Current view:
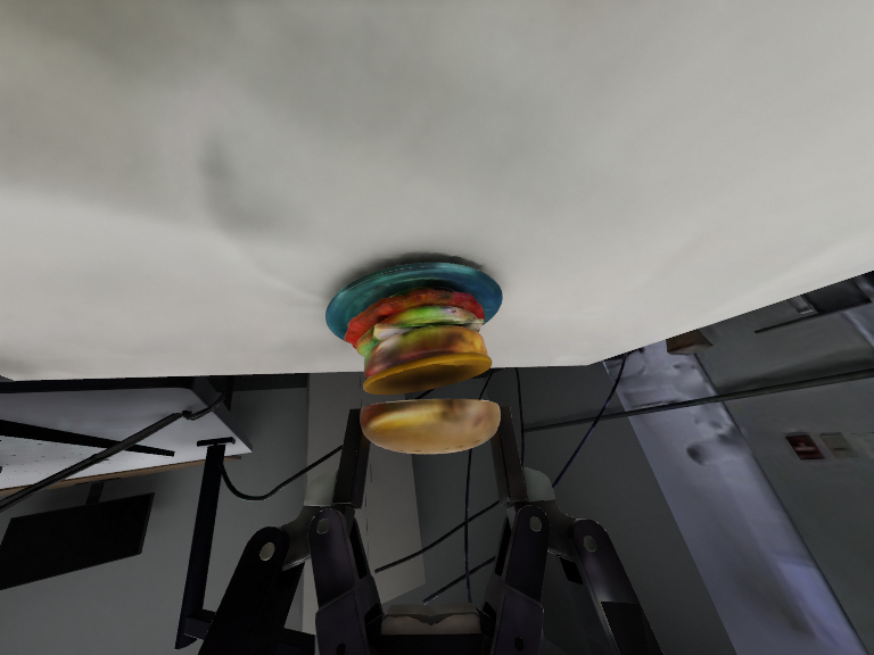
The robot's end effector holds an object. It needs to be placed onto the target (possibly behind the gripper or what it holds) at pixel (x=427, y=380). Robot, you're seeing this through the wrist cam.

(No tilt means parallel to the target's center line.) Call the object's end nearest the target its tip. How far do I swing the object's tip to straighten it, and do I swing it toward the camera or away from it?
2°, away from the camera
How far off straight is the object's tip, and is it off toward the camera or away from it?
2°, toward the camera
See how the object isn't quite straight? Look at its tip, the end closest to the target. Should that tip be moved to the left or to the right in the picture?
Left
